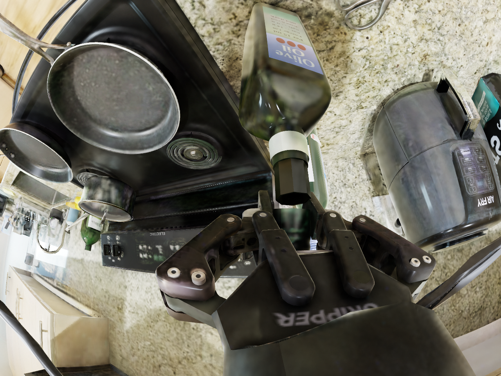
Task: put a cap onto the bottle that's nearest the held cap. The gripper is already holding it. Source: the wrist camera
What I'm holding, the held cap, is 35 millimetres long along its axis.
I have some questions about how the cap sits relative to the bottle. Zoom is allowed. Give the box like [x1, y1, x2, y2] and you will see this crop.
[230, 170, 330, 270]
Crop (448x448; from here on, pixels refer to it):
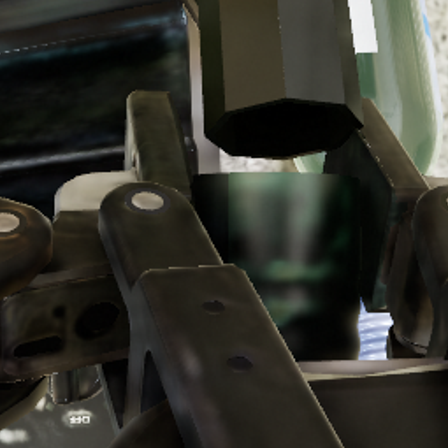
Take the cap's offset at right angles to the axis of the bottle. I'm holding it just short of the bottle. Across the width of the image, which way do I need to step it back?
To the right.
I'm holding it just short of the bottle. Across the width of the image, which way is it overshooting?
To the left.
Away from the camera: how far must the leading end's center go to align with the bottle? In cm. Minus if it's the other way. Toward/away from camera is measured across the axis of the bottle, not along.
-0.37
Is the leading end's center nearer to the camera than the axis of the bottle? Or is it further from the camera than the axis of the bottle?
further
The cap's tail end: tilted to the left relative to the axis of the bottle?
yes
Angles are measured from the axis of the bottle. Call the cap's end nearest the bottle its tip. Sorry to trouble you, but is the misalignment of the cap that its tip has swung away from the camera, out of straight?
No
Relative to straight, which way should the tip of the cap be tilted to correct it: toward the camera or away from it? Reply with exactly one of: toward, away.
away
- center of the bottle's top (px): (284, 131)
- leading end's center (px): (264, 181)
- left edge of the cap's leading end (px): (169, 181)
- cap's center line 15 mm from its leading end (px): (264, 275)
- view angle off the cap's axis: 84°
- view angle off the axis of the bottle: 67°
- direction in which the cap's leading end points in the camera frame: [0.03, -0.98, 0.20]
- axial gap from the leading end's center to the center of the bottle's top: 0.68 cm
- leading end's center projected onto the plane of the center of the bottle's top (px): (262, 142)
